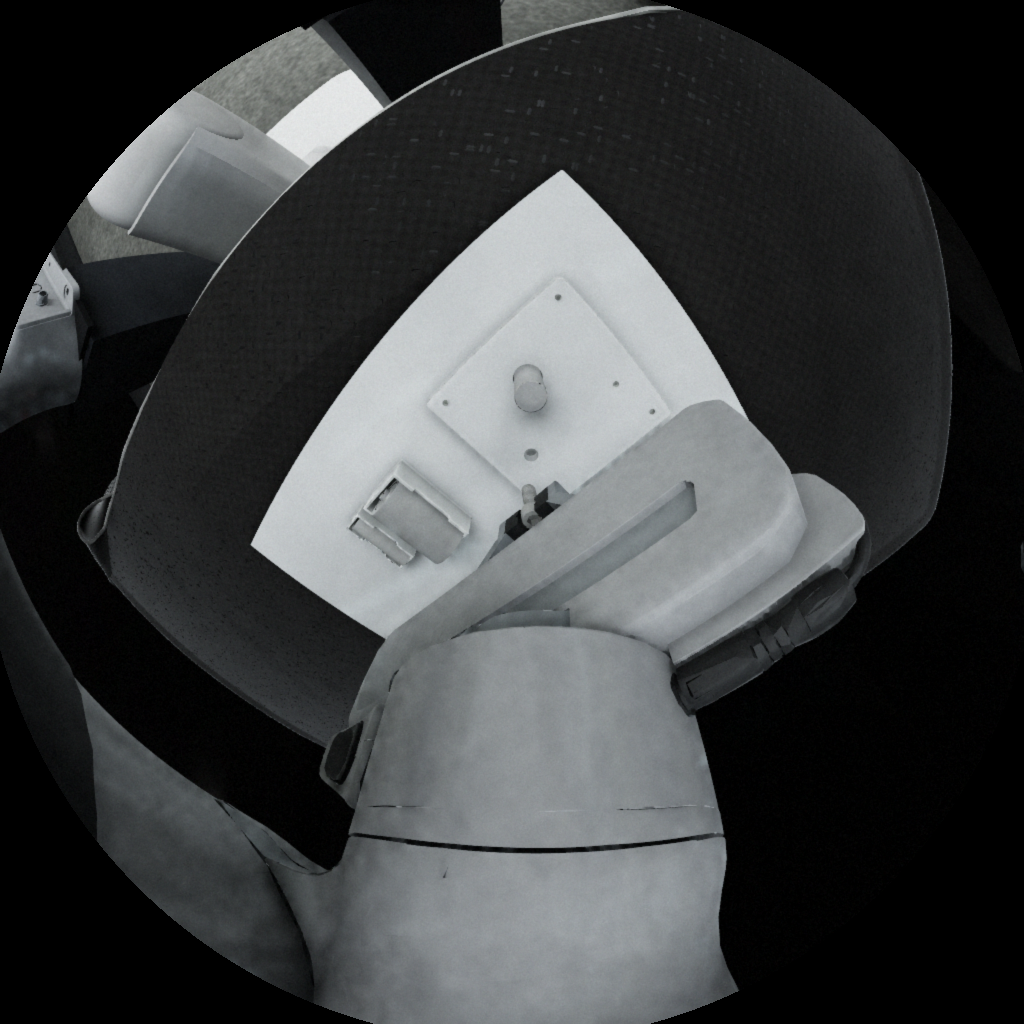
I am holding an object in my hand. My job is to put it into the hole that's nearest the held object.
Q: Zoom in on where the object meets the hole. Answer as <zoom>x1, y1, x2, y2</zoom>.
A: <zoom>470, 390, 590, 510</zoom>
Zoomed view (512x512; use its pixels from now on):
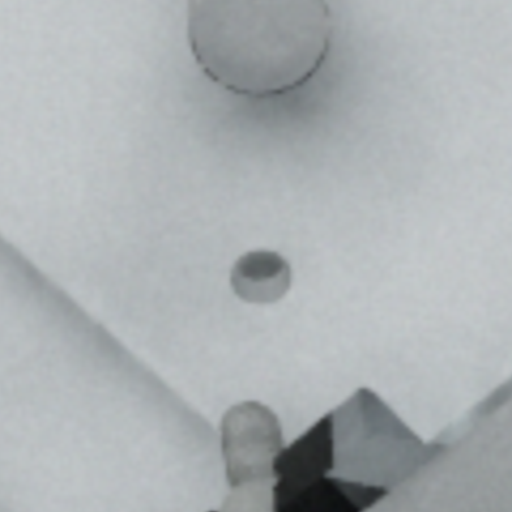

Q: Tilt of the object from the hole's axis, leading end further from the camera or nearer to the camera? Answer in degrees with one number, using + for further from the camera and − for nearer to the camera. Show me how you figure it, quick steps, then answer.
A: If it were straight, the object would be seen about 30° from end-on
It's seen about 35° from end-on
Its rear end leans 35 - 30 = 5° further from the camera, so its leading end points nearer to the camera
Answer: -5

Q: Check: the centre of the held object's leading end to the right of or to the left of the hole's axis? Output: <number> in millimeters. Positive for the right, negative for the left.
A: -3.5

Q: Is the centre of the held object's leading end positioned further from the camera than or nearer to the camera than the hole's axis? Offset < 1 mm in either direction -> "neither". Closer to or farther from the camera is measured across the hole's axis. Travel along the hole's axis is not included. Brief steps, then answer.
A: Leading end at [249, 425], hole at [261, 278]
Gap along the axis ≈ 27.5 mm
Pushed straight in, it lands at [243, 335]
Its miss has a component of 55.6 px further from the camera
Scale that way ≈ 5.98 px/mm
Offset = 55.6 / 5.98 = 9.3 mm
Answer: Further

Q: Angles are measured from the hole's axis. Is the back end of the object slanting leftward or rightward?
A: It slants rightward.

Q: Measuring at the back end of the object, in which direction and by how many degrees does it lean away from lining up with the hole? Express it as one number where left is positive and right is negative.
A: -4°

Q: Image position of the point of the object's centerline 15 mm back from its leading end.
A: [261, 491]

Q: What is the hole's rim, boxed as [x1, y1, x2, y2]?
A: [231, 251, 291, 305]

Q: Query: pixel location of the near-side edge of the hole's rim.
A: [259, 250]

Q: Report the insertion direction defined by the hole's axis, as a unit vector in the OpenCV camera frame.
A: [0.00, -0.55, 0.84]

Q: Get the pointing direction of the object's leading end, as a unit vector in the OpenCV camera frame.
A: [-0.07, -0.61, 0.79]

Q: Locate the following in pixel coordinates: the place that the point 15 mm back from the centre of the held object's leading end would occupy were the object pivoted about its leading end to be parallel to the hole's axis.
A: [253, 483]
